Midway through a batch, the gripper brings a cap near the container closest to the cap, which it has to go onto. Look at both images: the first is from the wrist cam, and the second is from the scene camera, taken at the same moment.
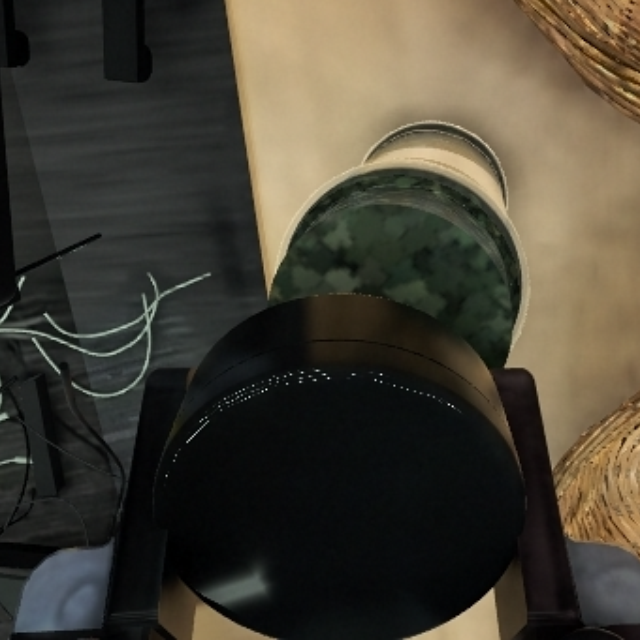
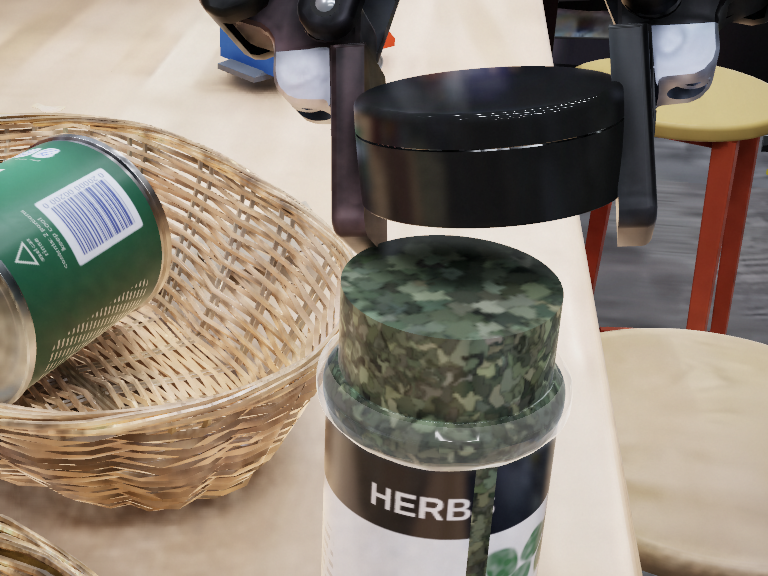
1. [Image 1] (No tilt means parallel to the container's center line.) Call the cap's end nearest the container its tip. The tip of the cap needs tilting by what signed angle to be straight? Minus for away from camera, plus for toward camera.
-4.8°

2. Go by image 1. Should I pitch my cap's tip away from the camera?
Yes.

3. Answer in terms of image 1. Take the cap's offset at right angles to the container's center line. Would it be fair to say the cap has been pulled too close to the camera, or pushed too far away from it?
pushed

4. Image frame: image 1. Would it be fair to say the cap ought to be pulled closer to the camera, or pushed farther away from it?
pulled

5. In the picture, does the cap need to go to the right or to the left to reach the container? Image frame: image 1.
It needs to go to the right.

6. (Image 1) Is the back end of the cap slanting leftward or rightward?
It slants rightward.

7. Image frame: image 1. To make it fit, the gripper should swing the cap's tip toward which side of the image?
Right

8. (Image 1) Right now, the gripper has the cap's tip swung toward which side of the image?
Left
